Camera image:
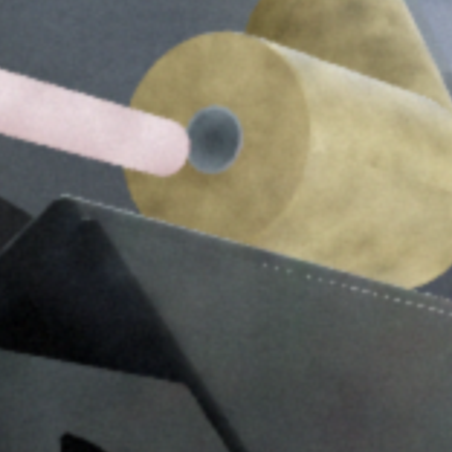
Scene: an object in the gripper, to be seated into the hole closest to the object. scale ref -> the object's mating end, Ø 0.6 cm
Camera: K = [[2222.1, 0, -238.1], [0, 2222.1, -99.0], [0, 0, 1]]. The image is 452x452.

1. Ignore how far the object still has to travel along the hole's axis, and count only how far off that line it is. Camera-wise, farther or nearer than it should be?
Nearer

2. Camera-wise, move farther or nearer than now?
Farther

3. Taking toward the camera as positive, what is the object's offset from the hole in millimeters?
1.6 mm

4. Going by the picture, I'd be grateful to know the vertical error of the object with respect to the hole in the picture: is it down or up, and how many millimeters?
Down, 2.3 mm
